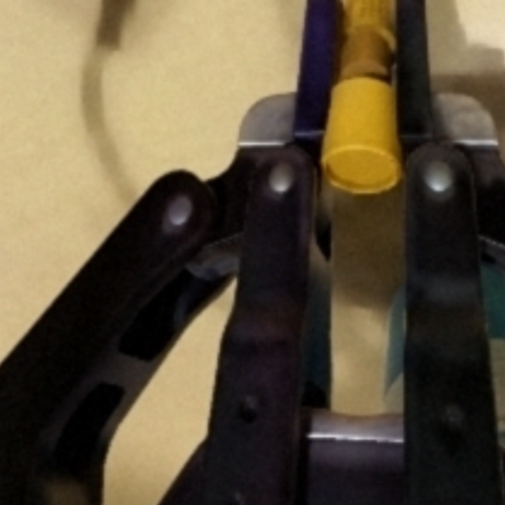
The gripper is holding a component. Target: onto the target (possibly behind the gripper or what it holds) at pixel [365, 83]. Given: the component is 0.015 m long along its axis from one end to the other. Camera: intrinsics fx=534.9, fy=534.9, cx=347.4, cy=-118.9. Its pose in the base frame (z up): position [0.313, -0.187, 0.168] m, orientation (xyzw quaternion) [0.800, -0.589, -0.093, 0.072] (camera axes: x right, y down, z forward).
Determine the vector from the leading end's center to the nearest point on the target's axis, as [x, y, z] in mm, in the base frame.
[1.6, 0.5, 0.0]

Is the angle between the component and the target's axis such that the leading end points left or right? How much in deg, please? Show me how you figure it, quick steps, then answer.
Leading end at (364, 100)
10 mm back along its center line: (362, 144)
If it were straight, that would be at (363, 132)
The difference has a component of 0.1 px left
At about 5.16 px/mm, that's 0.1 / 5.16 = 0.0 mm
Its tail end leans asin(0.0 / 10) = 0° that way
Answer: 0°

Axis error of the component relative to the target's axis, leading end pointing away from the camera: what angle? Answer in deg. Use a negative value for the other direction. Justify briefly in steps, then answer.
Leading end at (364, 100)
10 mm back along its center line: (362, 144)
If it were straight, that would be at (363, 132)
The difference has a component of 13.9 px away from the camera
At about 4.46 px/mm, that's 13.9 / 4.46 = 3.1 mm
Its tail end leans asin(3.1 / 10) = 18° that way, so its leading end points towards the camera
Answer: -18

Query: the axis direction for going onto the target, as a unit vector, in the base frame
[0.00, 0.00, -1.00]

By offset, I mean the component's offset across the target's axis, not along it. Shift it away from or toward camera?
Toward
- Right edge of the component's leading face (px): (401, 103)
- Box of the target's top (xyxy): [338, 59, 391, 107]
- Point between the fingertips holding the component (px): (369, 7)
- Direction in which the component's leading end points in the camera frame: [0.07, -0.52, 0.85]
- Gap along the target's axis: 3.5 mm
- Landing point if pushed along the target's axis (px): (365, 90)
